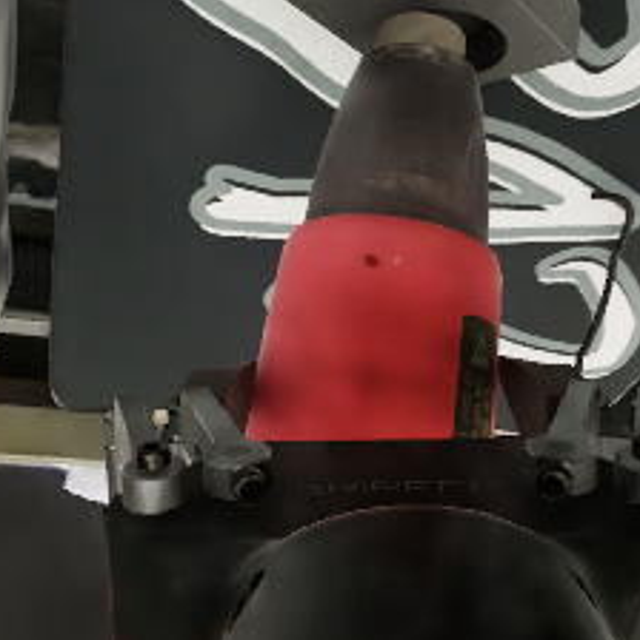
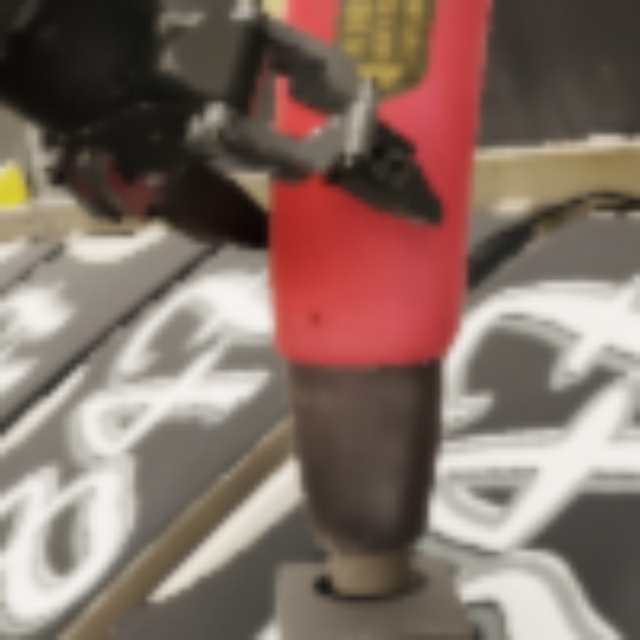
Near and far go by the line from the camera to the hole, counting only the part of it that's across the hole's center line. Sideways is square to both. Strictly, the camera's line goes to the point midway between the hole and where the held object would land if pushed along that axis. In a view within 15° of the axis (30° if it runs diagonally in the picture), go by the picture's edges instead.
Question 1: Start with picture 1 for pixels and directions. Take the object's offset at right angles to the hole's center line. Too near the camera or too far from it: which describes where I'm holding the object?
Too near the camera.
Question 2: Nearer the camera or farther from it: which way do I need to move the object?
Farther from it.
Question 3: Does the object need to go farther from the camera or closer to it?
Farther from the camera, by 10.2 mm.
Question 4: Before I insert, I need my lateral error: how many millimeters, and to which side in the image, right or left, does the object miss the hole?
8.7 mm, left
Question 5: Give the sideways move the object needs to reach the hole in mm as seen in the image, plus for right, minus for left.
+8.7 mm
